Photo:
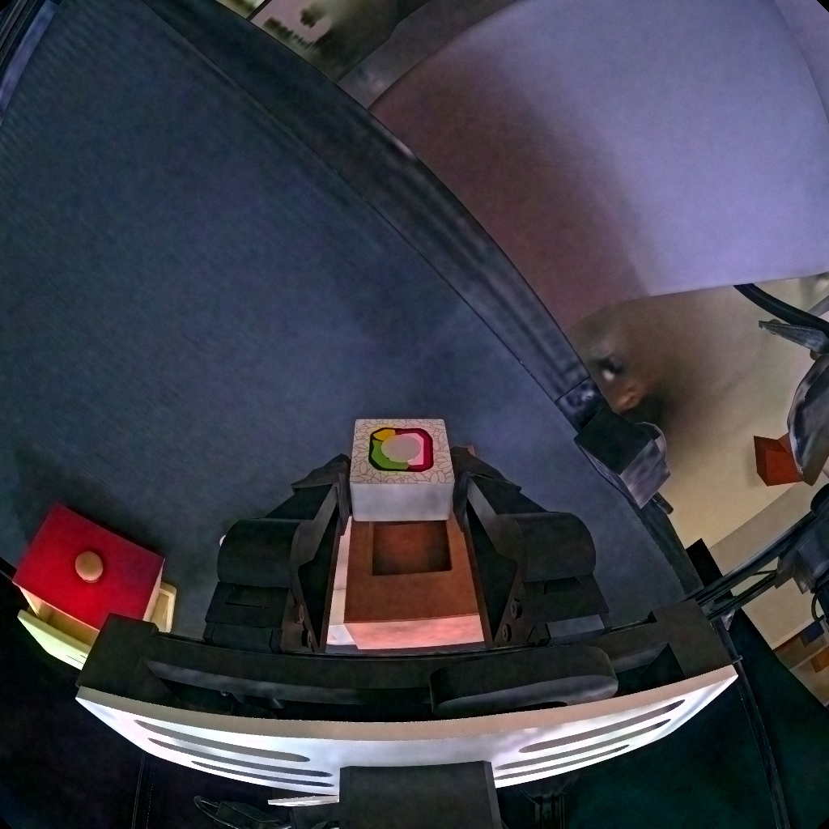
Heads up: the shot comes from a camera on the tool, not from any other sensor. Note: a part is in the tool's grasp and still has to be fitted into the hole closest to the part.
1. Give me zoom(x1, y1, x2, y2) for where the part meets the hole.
zoom(350, 420, 540, 610)
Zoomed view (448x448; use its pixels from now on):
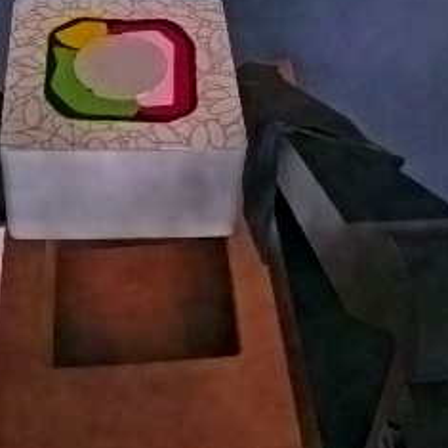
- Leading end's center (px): (118, 158)
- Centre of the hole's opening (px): (138, 281)
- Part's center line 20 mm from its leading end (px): (120, 73)
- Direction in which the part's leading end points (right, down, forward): [-0.04, 0.81, 0.59]
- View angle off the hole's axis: 36°
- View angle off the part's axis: 44°

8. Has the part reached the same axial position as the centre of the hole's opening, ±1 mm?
No
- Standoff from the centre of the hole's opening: 34 mm
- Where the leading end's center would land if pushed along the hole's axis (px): (136, 269)
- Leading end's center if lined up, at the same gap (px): (120, 170)

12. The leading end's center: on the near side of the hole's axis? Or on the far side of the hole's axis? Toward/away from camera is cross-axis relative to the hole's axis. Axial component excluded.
Far side

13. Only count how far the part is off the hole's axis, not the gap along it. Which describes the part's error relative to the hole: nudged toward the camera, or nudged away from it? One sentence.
It's nudged away from the camera.

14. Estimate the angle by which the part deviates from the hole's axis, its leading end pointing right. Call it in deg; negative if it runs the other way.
-7

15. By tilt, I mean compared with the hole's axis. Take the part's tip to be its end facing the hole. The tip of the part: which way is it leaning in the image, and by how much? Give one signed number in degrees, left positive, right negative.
7°

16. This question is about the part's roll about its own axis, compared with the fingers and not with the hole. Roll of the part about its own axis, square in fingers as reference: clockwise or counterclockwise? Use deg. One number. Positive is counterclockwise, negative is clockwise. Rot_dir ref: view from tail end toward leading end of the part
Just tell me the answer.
0

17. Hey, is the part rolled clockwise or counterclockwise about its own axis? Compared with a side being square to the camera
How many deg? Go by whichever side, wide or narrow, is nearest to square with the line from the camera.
Counterclockwise, 2°
